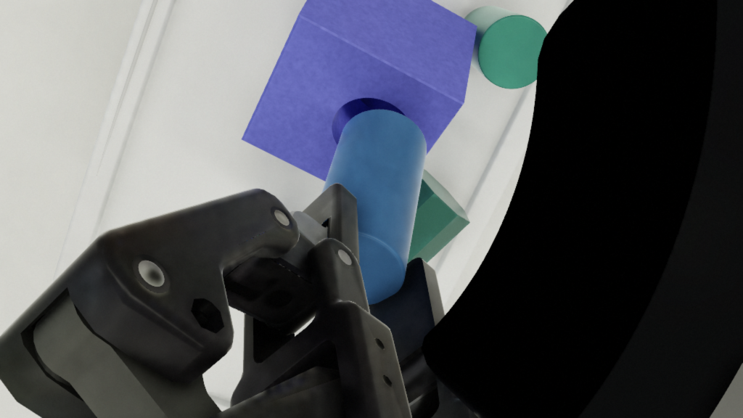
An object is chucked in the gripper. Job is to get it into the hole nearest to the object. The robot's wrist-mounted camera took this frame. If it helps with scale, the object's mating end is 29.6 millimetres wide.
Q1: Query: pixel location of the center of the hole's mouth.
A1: (372, 133)
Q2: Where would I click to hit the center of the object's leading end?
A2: (383, 145)
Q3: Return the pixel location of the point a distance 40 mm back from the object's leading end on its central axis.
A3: (363, 223)
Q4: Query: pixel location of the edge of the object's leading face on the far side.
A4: (373, 177)
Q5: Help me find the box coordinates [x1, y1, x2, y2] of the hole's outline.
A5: [332, 97, 413, 166]
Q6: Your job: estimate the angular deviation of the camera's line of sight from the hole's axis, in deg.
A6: 37.0°
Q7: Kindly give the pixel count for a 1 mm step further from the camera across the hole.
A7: 2.2
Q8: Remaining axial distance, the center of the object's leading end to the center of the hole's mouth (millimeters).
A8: 20.4 mm
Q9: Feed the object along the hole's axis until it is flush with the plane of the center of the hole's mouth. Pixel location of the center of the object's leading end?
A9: (393, 111)
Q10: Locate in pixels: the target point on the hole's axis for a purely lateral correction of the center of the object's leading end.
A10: (361, 166)
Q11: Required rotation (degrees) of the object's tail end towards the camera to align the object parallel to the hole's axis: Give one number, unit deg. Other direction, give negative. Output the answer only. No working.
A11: -0.9
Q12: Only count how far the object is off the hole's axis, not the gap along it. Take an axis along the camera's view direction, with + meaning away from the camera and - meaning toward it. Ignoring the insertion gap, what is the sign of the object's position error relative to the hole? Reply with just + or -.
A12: -
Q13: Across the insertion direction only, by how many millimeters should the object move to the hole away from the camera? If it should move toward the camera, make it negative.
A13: +12.0 mm
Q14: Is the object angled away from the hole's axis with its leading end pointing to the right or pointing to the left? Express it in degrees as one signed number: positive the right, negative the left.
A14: -1.3
